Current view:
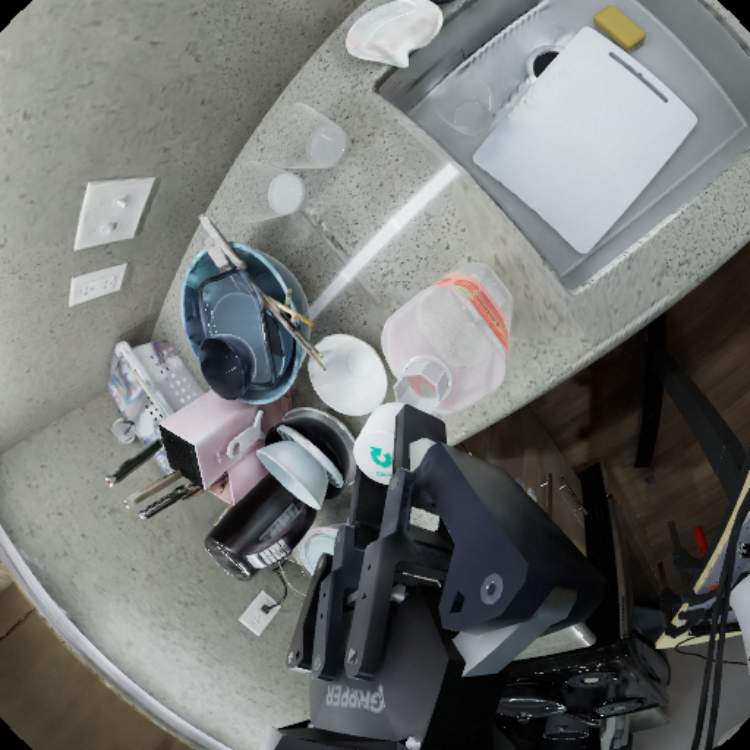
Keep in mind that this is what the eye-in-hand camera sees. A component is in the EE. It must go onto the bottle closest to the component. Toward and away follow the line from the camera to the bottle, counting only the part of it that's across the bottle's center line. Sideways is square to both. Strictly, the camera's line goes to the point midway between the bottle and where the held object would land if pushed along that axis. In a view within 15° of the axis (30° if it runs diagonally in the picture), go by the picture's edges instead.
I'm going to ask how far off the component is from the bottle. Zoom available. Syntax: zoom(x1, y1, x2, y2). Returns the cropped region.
zoom(320, 350, 470, 500)
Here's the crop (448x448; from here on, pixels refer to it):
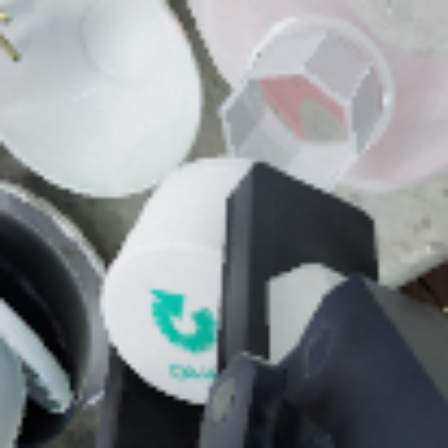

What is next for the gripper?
Shift the component 3.8 mm left and 3.3 mm towards the camera. Then slide it straight on.

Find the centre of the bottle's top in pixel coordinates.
(287, 133)

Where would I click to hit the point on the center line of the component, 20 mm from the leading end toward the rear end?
(201, 316)

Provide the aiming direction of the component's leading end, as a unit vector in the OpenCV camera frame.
[0.36, -0.39, 0.85]

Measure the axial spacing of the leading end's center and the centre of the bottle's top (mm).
31.9 mm

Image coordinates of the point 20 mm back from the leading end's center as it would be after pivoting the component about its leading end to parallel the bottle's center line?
(197, 315)

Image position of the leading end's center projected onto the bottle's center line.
(230, 218)
